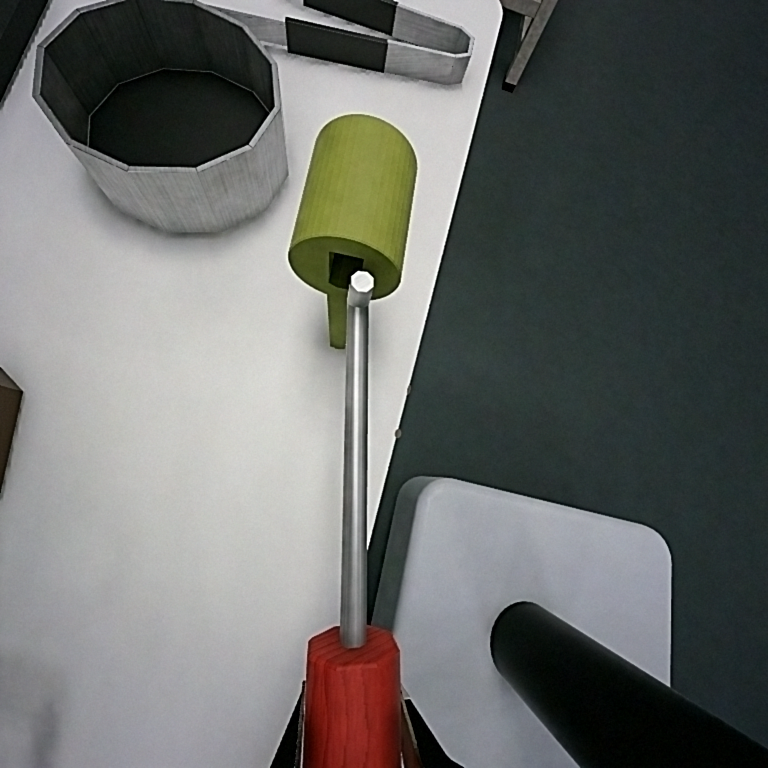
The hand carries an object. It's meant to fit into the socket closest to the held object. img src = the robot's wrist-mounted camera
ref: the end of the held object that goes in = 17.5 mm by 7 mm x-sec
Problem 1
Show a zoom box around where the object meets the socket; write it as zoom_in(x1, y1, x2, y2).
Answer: zoom_in(170, 180, 470, 480)
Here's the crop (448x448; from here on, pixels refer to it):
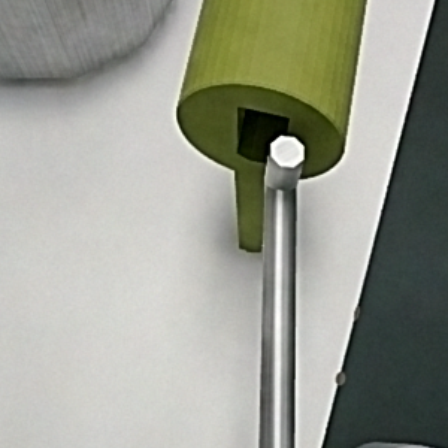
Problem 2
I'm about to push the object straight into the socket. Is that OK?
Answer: No. Swing the object's back end 9° to the left, pivoting on its leading end. Move the object 6 mm to the left and 5 mm further from the camera. Then guide it straight in.
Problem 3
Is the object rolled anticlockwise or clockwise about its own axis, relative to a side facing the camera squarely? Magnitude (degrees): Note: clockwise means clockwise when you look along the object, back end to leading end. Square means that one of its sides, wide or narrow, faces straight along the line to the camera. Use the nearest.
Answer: clockwise, 5°
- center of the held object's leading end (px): (283, 157)
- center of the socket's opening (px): (261, 139)
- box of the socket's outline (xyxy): [236, 106, 288, 164]
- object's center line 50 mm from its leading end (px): (280, 389)
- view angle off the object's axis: 61°
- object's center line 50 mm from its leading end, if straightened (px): (241, 385)
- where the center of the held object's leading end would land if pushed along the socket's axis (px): (287, 134)
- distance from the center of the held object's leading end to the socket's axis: 7 mm
